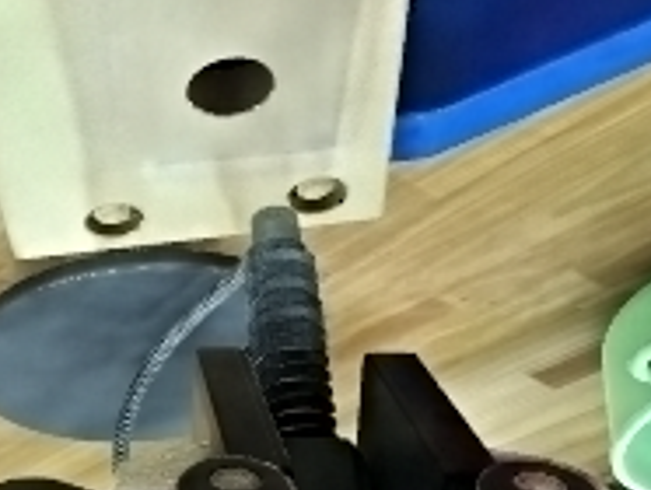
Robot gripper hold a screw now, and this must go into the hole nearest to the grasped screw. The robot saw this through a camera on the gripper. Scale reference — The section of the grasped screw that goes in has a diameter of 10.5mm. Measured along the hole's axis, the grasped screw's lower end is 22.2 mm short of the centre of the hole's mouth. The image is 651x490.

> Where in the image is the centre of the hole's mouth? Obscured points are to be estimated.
(230, 88)
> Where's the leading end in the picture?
(273, 217)
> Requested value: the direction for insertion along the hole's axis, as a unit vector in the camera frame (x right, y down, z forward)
[-0.04, -0.81, 0.58]
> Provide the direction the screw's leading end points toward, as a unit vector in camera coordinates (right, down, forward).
[0.01, -0.81, 0.58]
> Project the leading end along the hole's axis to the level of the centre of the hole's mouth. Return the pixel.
(254, 108)
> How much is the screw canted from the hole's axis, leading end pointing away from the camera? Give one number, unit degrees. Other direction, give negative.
1
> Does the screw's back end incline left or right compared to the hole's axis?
Left
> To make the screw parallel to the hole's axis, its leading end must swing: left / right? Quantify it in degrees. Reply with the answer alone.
Left, 3°
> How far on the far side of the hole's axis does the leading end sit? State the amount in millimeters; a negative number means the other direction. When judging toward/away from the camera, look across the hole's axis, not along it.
6.1
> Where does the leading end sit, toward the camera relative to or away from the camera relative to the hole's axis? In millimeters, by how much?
Away, 6.1 mm
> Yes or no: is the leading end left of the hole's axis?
No
